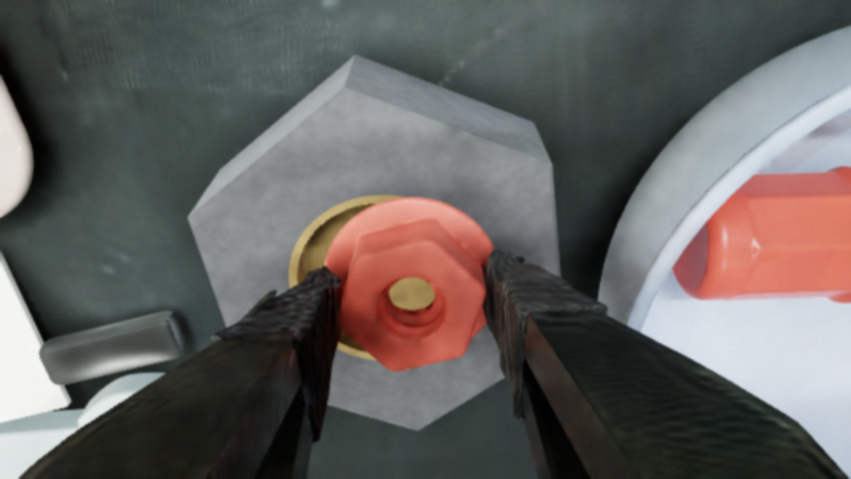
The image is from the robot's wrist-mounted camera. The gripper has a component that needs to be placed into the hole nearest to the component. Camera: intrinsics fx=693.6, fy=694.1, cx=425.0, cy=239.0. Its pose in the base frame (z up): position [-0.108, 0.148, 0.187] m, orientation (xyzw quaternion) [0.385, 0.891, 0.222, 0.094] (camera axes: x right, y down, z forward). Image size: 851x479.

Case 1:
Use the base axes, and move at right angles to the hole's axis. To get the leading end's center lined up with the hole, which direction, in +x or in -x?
+x
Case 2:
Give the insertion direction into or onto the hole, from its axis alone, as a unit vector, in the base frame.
[0.00, 0.00, -1.00]
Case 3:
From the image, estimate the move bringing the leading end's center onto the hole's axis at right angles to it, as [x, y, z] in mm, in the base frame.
[9.6, 0.9, 0.0]
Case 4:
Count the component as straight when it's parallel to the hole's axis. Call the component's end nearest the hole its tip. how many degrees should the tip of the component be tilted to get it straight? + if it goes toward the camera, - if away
+7°
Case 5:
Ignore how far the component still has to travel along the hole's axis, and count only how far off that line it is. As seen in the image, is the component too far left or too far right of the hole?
Too far right
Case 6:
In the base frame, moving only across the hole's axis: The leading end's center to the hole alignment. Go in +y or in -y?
+y
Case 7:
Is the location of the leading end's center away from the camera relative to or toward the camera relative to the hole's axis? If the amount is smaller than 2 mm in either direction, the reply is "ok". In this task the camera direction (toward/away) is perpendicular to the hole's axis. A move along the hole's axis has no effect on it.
toward
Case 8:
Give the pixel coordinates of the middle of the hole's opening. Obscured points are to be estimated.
x=385, y=283
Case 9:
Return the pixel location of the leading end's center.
x=412, y=279
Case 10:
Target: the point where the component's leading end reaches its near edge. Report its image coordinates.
x=417, y=195
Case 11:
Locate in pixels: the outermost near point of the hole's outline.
x=389, y=203
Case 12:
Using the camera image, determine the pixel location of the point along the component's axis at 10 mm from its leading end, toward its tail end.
x=411, y=302
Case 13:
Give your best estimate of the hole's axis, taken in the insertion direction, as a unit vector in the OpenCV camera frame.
[0.00, -0.47, 0.88]
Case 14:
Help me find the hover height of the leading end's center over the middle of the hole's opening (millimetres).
10.9 mm
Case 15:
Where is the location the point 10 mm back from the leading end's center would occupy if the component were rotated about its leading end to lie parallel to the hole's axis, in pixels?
x=411, y=307
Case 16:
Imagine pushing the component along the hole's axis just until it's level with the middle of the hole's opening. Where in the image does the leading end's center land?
x=412, y=252
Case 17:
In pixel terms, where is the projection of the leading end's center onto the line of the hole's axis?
x=383, y=311
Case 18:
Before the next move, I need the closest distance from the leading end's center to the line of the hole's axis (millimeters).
9.6 mm
